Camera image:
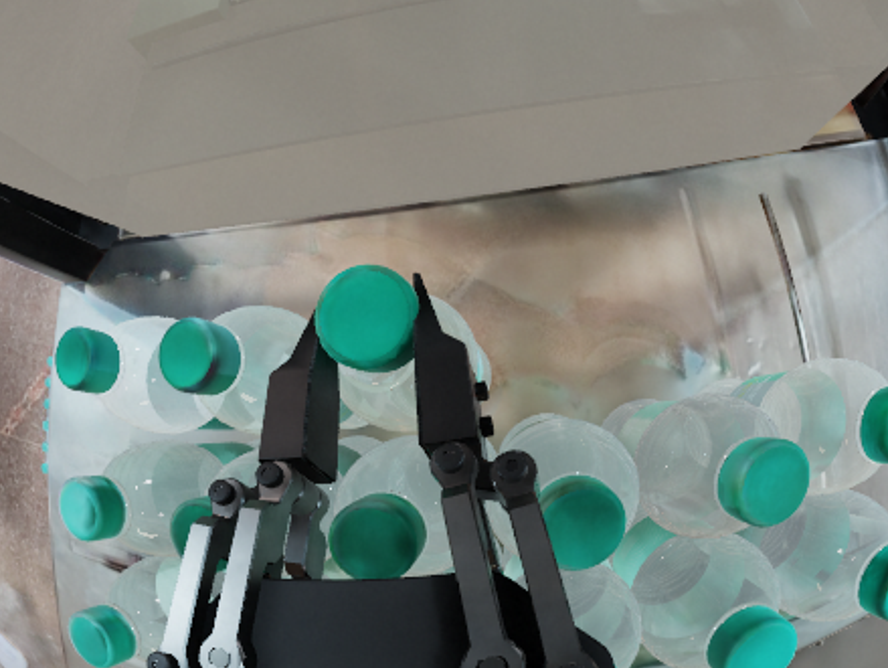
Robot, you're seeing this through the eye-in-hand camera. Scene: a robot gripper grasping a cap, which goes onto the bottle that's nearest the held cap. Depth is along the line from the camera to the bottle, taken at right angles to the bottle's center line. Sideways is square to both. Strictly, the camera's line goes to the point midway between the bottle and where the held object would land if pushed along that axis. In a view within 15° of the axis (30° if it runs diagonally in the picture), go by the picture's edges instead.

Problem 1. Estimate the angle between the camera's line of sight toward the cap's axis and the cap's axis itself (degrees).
17 deg

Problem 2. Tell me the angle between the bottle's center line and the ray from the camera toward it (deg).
18 deg

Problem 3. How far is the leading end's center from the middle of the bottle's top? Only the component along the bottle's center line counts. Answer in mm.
15.5 mm

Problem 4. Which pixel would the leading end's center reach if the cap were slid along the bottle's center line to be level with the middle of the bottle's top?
[391, 331]

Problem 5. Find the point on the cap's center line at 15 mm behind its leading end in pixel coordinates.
[365, 316]

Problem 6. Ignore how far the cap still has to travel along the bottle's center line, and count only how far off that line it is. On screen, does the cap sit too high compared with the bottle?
Yes

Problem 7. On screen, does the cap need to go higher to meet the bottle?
No

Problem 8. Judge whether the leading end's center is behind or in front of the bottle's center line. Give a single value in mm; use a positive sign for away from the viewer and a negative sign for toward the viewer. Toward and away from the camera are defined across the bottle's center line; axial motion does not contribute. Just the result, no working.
-6.5

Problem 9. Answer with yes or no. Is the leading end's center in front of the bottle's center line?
Yes

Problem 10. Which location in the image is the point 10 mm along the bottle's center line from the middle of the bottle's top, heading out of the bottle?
[354, 340]

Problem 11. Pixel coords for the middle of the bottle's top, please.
[363, 344]

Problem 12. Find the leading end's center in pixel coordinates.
[379, 324]
